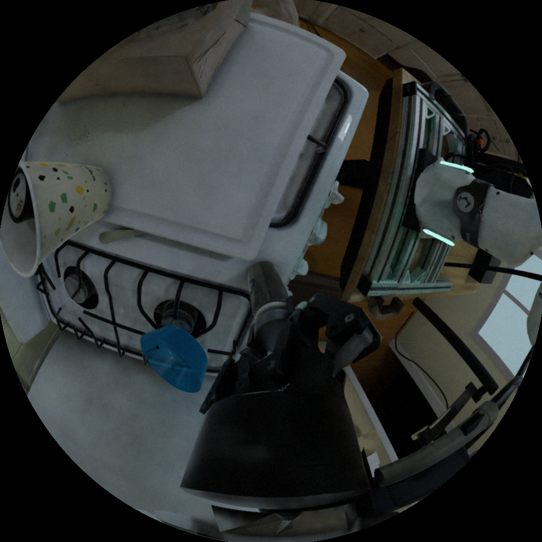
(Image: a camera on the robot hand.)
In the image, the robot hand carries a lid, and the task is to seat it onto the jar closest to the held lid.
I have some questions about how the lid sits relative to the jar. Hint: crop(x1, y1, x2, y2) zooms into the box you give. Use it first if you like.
crop(240, 280, 340, 380)
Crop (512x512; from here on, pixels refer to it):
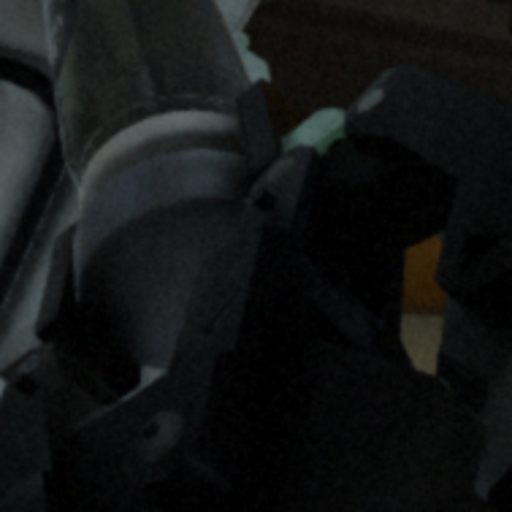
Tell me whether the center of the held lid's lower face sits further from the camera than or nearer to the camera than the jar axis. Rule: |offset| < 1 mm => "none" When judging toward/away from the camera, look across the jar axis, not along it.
none
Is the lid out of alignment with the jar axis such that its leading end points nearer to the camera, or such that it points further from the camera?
Further
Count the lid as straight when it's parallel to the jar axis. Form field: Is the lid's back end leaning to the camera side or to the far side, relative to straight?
The back end leans 5° to the camera side.
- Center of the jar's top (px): (183, 206)
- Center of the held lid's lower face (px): (190, 241)
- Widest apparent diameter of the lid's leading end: 233 px
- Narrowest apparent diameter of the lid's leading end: 170 px
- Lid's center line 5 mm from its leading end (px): (193, 259)
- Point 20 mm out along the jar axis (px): (204, 281)
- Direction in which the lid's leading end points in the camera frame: [-0.11, -0.41, 0.91]
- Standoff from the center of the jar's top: 9.5 mm
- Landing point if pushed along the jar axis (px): (180, 207)
